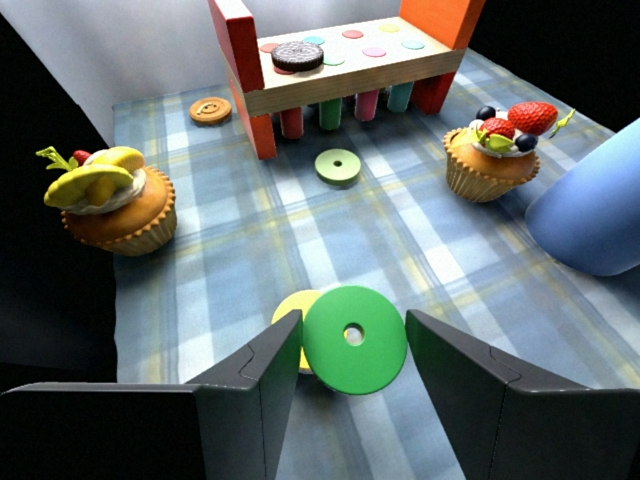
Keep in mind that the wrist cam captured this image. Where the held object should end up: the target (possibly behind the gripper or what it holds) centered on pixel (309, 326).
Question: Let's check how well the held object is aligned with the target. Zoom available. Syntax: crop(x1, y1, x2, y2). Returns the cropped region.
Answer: crop(220, 190, 510, 480)
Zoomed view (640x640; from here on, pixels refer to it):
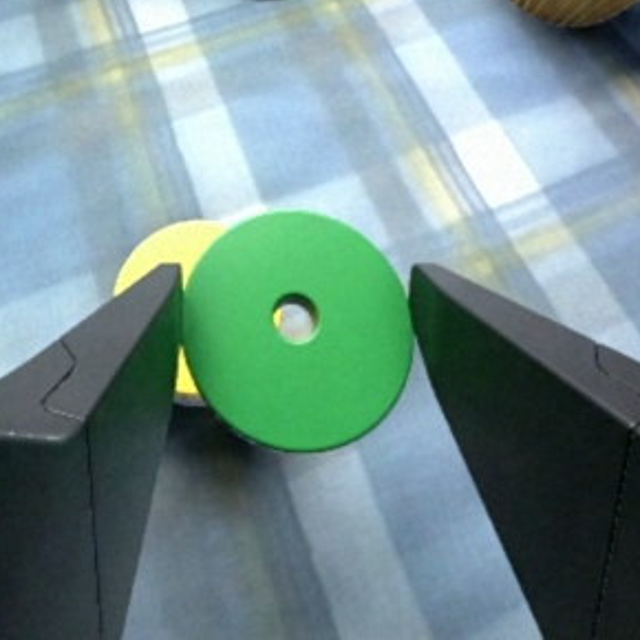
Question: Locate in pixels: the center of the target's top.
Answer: (197, 301)
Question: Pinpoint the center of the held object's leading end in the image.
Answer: (292, 326)
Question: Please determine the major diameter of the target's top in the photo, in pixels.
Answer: 176
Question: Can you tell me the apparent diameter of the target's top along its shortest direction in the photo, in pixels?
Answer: 168
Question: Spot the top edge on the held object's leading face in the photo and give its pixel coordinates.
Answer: (285, 222)
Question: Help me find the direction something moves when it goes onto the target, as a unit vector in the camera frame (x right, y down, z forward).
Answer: [-0.01, 0.54, 0.84]
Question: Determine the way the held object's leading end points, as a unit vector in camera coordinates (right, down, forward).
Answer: [0.02, 0.54, 0.84]
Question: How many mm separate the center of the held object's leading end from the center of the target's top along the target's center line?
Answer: Unclear from nearly end-on: about 17 to 34 mm. A side view would settle it.
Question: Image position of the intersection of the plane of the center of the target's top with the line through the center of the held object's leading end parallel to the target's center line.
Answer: (277, 355)
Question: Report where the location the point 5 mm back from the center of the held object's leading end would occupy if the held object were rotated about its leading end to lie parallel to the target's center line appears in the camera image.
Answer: (295, 320)
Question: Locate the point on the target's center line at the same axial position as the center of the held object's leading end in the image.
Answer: (193, 261)
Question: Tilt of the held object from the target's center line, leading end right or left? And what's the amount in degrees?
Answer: 1° right
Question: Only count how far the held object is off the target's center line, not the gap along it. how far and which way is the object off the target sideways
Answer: 20 mm right
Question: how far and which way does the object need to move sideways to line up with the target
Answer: 20 mm left
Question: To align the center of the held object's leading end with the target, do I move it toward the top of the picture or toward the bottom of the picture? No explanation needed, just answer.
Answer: up
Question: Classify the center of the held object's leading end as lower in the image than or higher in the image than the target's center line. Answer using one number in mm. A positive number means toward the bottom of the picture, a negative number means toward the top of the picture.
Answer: +13
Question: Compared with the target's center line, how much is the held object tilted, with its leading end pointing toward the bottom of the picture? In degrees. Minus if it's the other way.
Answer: 0
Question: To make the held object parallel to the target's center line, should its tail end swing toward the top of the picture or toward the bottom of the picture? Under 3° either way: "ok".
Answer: ok
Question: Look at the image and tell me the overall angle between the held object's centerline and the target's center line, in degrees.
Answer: 1
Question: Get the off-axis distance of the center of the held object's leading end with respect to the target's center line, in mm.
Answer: 23
